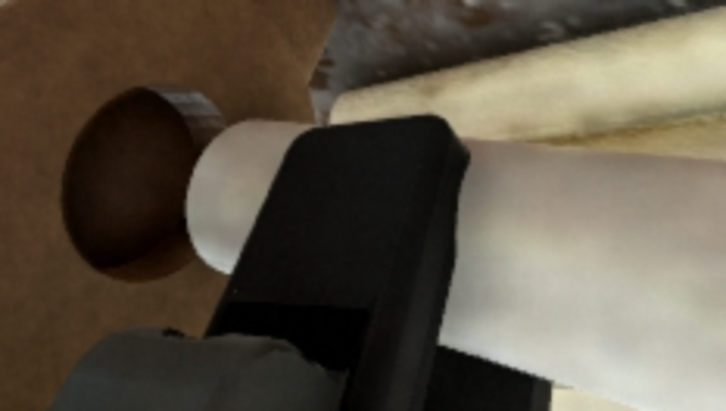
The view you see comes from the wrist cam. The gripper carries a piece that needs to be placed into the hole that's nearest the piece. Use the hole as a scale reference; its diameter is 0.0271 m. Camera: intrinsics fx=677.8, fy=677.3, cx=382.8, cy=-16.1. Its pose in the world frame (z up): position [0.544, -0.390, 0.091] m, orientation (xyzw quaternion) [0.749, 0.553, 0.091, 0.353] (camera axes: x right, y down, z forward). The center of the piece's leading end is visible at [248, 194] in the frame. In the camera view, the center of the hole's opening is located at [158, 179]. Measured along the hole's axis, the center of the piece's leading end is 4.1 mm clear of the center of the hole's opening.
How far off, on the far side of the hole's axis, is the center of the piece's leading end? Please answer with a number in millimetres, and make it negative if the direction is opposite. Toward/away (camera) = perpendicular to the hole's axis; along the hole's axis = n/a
13
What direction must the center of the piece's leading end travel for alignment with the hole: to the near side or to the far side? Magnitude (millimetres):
near side, 13 mm
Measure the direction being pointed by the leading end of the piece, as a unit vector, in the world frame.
[0.11, -0.97, -0.24]
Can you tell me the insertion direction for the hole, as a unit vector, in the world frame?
[0.16, -0.96, -0.22]
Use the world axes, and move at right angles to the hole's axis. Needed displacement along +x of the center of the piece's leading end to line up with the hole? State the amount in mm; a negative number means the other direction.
-11
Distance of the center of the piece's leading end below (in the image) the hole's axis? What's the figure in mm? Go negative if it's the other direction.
0
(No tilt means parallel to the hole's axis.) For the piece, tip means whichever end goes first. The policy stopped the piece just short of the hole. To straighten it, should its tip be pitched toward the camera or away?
Its tip should be pitched away from the camera.
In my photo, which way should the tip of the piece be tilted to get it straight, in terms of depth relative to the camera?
Away from the camera
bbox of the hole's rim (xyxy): [61, 82, 237, 282]
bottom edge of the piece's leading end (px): [232, 273]
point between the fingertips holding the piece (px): [431, 200]
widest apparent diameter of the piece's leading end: 156 px
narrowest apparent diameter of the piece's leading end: 114 px
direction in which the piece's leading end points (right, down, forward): [-0.76, 0.07, 0.65]
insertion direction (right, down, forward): [-0.75, 0.12, 0.65]
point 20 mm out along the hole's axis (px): [244, 190]
